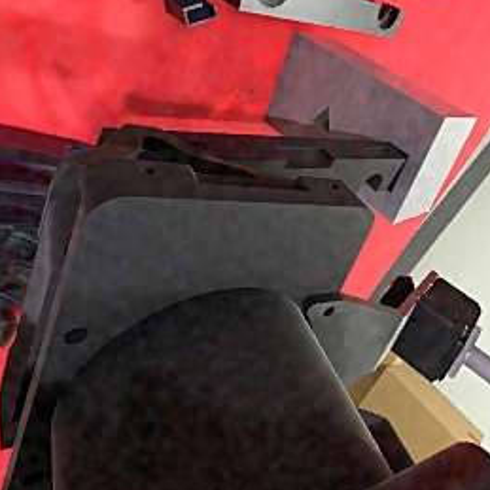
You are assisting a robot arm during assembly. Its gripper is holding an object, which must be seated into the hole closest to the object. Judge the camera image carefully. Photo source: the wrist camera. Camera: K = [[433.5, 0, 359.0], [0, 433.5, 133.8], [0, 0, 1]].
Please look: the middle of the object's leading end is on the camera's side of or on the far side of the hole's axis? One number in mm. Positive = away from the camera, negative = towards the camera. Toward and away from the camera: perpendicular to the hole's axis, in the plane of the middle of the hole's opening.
-1.9
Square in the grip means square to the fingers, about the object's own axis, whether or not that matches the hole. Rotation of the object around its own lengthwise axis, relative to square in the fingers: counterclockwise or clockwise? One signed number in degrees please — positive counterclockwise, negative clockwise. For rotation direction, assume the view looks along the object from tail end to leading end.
-6
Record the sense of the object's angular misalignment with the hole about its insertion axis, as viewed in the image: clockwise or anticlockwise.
clockwise
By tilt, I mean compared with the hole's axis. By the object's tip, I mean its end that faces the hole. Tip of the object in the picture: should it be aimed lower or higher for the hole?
higher
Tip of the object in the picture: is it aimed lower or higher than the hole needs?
lower
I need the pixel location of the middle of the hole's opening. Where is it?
[387, 165]
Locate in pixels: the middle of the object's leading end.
[385, 165]
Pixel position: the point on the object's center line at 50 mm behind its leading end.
[342, 167]
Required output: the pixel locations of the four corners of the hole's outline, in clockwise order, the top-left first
[383, 138], [409, 155], [391, 193], [366, 174]
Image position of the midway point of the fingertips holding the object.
[131, 162]
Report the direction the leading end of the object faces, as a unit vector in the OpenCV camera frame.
[0.59, 0.04, 0.80]
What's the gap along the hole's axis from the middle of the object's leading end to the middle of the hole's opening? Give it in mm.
Unclear from this far: roughly 0 to 24 mm. A closer look would settle it.
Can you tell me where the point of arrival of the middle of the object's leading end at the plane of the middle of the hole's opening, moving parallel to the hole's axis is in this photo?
[389, 165]
